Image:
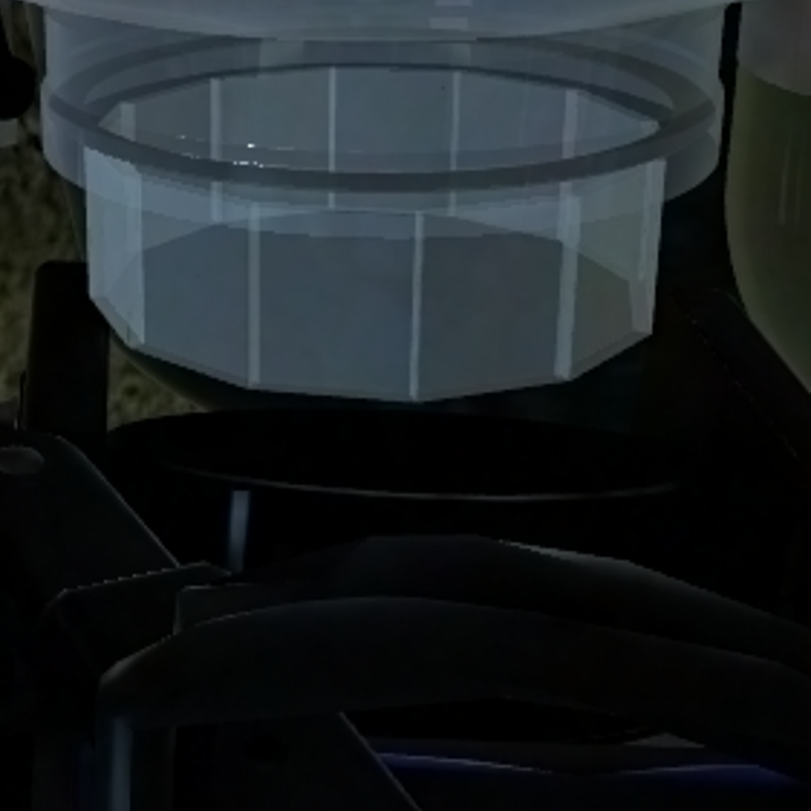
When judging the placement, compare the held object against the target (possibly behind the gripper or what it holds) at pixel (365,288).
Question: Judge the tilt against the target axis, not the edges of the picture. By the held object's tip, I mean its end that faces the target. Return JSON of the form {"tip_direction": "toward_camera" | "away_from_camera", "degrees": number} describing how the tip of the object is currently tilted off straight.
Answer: {"tip_direction": "away_from_camera", "degrees": 17}

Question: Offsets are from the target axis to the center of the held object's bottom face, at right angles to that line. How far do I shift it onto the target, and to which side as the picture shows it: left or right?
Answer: 3.5 mm to the left

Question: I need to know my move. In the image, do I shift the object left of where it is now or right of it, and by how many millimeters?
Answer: Left of it, 3.5 mm

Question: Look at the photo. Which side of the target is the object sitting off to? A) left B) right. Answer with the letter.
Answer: B
